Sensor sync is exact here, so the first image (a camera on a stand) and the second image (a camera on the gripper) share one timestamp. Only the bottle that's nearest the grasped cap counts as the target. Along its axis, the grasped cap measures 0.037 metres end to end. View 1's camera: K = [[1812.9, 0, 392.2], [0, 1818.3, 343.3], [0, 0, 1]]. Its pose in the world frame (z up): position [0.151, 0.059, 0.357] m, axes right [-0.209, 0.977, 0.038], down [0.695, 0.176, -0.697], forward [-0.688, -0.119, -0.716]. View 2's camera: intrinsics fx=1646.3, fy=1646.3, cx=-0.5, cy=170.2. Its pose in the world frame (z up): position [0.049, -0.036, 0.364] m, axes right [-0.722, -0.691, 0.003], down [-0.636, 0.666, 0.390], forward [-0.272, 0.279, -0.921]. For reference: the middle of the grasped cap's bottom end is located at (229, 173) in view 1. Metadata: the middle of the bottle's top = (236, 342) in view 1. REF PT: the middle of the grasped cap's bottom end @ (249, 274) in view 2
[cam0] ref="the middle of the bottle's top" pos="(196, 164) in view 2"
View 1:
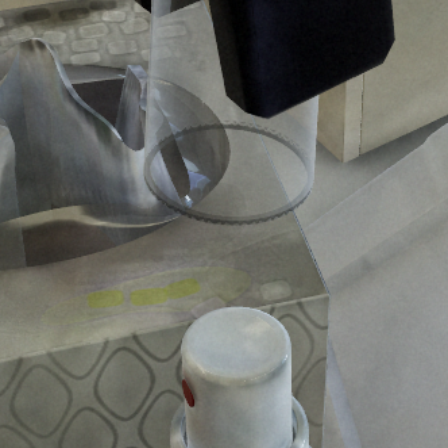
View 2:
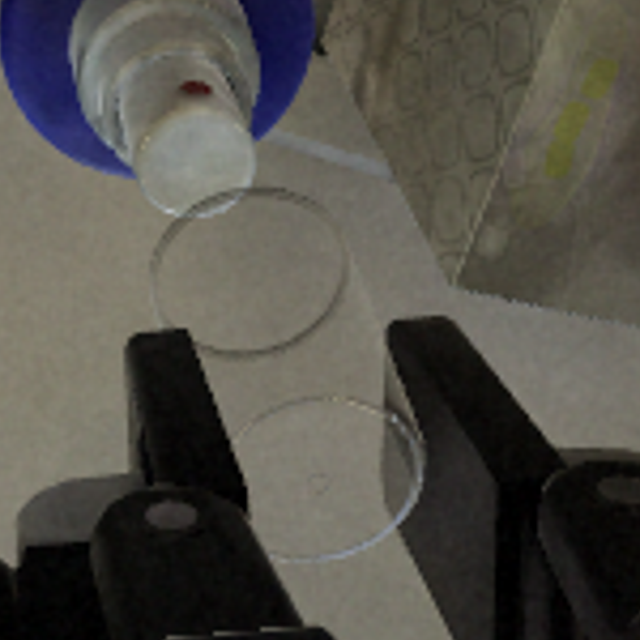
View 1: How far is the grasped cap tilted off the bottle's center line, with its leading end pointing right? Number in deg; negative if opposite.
-4

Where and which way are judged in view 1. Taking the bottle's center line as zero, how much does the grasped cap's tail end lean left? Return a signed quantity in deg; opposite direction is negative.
-4

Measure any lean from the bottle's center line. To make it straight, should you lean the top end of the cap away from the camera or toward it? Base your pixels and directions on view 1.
toward

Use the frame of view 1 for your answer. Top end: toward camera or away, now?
away

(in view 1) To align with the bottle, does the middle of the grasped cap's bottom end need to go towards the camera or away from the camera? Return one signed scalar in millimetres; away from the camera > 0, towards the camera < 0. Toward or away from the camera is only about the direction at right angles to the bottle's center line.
-3.0

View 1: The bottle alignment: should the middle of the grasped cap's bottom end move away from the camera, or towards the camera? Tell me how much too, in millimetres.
towards, 3.0 mm
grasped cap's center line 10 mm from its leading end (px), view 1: (232, 111)
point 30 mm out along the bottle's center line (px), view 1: (230, 185)
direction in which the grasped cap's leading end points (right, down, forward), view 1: [-0.10, 0.75, 0.65]
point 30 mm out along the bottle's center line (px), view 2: (226, 266)
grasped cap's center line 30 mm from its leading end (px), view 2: (302, 438)
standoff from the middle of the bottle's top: 29.6 mm
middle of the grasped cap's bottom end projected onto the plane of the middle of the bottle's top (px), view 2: (216, 173)
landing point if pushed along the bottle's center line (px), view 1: (234, 327)

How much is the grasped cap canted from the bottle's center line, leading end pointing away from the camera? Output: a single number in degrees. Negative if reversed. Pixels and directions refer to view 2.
-6

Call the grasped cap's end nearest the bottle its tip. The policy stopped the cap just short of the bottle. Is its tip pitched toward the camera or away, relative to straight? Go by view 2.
Its tip is pitched toward the camera.

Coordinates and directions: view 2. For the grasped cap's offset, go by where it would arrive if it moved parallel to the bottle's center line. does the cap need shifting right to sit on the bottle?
no

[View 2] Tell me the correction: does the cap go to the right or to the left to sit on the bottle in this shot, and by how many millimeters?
To the left, 2.2 millimeters
